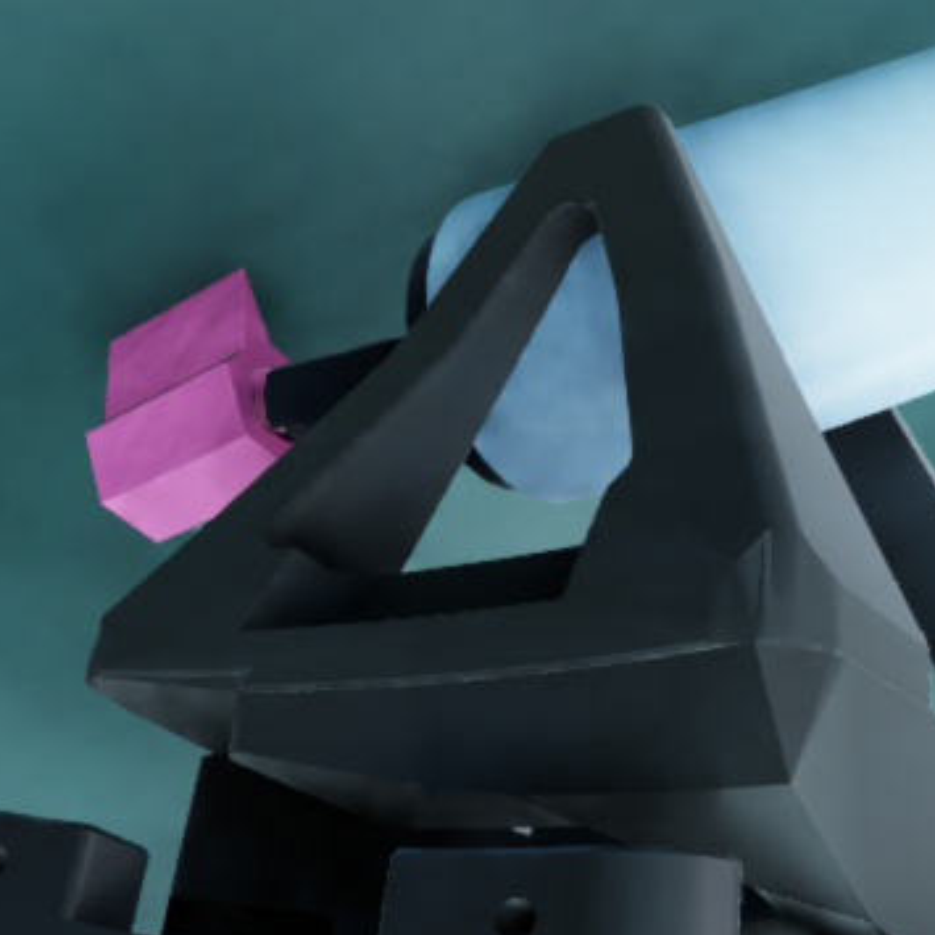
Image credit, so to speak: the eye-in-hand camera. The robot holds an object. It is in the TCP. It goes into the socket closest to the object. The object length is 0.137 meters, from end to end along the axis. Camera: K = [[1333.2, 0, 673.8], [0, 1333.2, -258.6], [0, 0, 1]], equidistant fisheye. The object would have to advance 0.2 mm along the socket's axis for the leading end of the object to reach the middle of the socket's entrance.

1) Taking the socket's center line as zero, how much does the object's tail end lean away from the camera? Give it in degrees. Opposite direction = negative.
-6

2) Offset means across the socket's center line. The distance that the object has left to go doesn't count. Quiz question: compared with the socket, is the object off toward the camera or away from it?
Toward it

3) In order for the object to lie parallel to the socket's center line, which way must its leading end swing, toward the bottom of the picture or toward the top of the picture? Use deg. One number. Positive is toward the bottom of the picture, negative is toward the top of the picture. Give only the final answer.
11

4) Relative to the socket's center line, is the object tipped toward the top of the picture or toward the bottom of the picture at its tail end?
down

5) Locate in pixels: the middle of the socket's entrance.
(281, 406)

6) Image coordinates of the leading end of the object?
(261, 411)

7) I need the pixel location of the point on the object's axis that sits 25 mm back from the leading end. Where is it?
(400, 379)

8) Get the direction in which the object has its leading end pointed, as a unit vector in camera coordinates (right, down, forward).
[-0.87, 0.42, 0.26]

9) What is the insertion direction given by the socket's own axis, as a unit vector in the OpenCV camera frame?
[-0.82, 0.56, 0.10]

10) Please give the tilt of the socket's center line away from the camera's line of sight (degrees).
55°

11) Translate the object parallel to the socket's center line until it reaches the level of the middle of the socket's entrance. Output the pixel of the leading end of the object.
(260, 412)

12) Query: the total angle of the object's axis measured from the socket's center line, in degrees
12°
